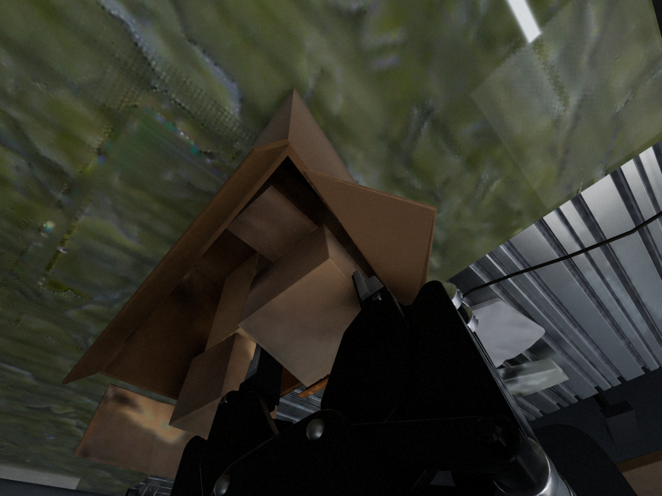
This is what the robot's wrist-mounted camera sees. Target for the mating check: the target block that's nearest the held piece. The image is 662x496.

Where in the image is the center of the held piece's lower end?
(314, 279)
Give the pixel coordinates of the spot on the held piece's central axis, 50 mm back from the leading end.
(317, 323)
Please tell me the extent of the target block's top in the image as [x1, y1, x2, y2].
[224, 184, 319, 263]
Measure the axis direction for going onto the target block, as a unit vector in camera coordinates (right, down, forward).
[-0.08, -0.59, 0.80]
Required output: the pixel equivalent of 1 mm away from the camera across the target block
1.0
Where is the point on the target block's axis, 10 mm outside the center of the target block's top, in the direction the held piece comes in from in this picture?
(271, 234)
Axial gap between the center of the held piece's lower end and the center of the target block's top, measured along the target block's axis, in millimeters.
64.2 mm
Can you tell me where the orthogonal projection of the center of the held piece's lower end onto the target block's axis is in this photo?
(265, 278)
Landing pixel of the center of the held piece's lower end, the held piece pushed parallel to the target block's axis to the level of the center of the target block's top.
(312, 229)
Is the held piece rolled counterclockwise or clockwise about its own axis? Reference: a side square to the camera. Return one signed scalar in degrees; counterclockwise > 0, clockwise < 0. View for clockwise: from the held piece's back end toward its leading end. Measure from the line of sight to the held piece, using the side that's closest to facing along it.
+35.6
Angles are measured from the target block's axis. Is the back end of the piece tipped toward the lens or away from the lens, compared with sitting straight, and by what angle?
Toward the lens, 14.1°
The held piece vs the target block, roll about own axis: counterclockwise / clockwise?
clockwise
